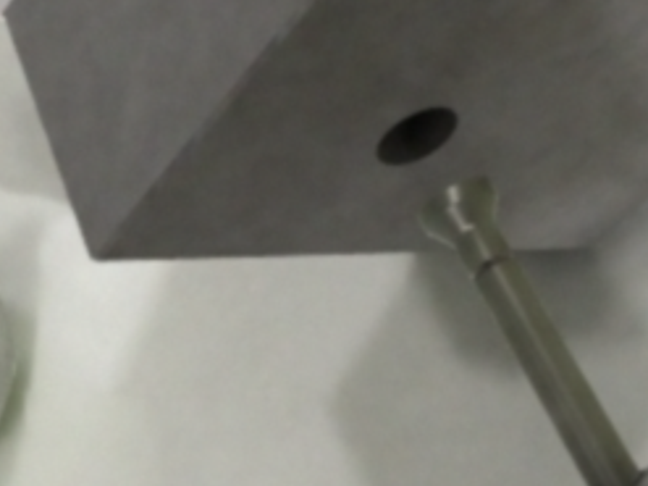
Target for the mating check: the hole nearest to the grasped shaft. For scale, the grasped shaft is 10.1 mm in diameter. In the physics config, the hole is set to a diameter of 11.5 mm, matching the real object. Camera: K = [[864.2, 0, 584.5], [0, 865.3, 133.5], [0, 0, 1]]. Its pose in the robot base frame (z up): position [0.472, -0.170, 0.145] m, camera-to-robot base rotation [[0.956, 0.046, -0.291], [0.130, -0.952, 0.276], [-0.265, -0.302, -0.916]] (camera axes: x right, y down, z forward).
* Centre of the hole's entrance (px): (418, 136)
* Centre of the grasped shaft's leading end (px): (452, 196)
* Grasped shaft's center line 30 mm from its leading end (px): (575, 411)
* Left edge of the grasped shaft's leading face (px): (416, 216)
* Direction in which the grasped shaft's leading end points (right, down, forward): [-0.52, -0.81, 0.28]
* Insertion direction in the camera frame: [-0.52, -0.76, 0.40]

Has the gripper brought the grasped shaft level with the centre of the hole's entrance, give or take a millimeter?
No
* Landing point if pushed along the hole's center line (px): (418, 137)

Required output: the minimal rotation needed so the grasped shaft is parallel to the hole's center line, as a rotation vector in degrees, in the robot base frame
[-5, -5, 2]

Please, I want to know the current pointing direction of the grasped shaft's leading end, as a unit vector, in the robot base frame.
[-0.61, 0.78, 0.12]

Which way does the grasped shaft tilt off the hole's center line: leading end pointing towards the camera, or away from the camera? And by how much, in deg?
Towards, 7°

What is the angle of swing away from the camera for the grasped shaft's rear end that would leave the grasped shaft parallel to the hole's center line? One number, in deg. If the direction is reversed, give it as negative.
-7
